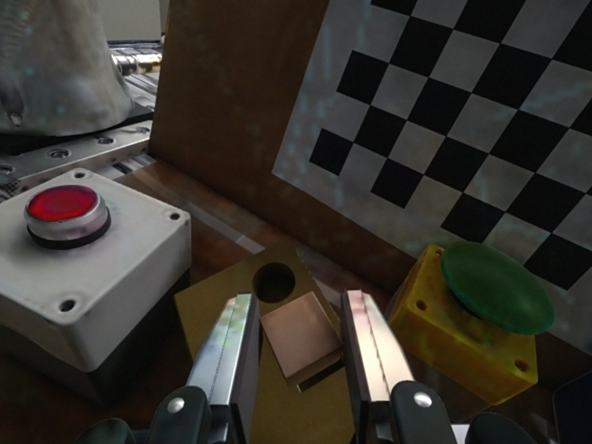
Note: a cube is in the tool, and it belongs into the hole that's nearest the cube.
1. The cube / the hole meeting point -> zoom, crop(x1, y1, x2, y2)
crop(220, 260, 390, 430)
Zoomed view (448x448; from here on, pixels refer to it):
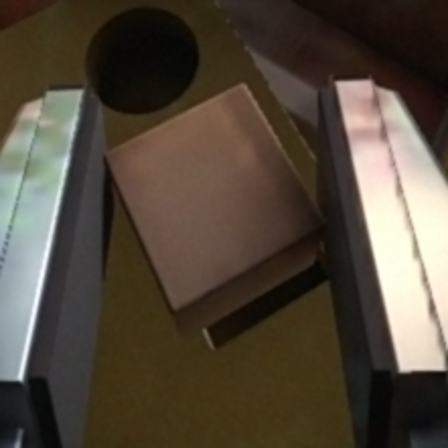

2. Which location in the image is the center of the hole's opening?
(240, 246)

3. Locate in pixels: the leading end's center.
(215, 231)

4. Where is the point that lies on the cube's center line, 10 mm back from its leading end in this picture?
(213, 211)

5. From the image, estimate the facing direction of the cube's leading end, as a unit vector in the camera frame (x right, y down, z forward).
[0.04, 0.59, 0.81]

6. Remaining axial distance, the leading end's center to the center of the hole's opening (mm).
Unclear when looking along the axis: roughly 16 to 31 mm. A side view would help.

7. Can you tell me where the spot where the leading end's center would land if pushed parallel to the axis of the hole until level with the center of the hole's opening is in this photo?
(228, 263)

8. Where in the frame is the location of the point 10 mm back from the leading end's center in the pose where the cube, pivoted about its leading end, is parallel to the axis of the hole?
(207, 211)

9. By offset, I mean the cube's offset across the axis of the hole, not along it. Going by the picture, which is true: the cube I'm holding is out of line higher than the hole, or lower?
lower

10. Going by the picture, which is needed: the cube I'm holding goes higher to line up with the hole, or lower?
higher

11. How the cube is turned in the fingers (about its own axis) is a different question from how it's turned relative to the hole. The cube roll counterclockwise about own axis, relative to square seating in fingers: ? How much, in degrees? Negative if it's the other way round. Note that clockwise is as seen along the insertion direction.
+26

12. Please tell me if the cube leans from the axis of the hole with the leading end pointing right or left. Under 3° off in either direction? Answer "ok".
Left

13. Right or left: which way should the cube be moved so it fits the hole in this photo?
right
